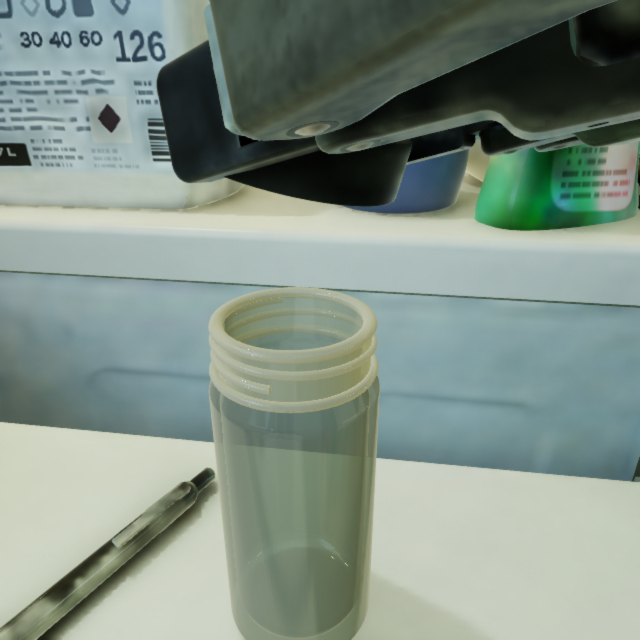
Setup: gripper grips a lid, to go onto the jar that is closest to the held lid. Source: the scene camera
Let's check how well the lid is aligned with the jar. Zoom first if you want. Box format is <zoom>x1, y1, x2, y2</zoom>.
<zoom>110, 70, 500, 460</zoom>
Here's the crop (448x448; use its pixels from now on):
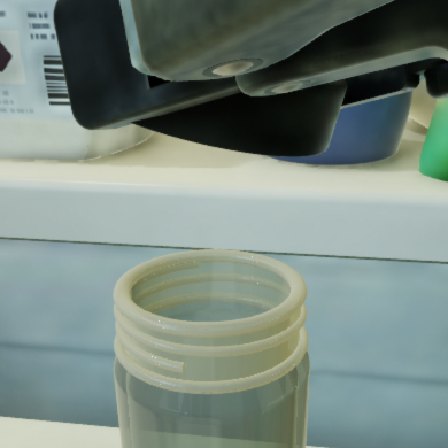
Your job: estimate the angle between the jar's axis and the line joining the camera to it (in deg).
66°
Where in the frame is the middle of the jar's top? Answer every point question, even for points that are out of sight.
[210, 281]
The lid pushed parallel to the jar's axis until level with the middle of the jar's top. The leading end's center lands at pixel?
[210, 281]
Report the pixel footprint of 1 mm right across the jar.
4.4
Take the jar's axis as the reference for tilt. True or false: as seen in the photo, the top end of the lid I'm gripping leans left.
False
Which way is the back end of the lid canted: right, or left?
It's canted right.
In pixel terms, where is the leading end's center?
[205, 113]
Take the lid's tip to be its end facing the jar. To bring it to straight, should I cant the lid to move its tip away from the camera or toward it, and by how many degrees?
Tip toward the camera, 3°
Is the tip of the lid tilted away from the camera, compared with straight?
Yes
